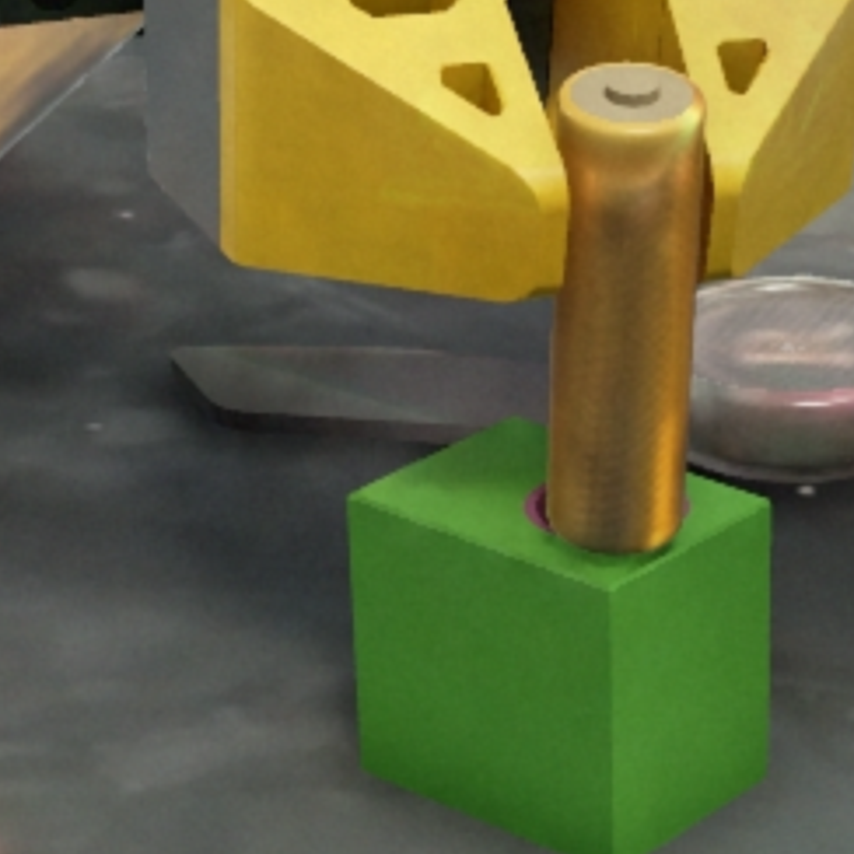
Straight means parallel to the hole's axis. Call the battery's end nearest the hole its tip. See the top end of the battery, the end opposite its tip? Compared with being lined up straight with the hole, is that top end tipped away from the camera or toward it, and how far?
Toward the camera, 10 degrees.
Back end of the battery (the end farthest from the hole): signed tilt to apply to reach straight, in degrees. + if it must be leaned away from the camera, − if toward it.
10°
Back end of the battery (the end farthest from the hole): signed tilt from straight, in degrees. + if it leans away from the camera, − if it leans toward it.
-10°
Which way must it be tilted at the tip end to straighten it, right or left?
right
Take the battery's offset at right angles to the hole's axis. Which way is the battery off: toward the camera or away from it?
Toward the camera, 8 mm.
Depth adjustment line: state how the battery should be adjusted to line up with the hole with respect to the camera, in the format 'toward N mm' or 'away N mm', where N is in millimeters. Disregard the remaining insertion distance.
away 8 mm
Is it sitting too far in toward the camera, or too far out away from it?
Too far in toward the camera
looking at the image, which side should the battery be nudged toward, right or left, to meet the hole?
left
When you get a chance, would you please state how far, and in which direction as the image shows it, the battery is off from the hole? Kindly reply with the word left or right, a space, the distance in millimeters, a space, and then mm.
right 1 mm
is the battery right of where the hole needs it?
yes
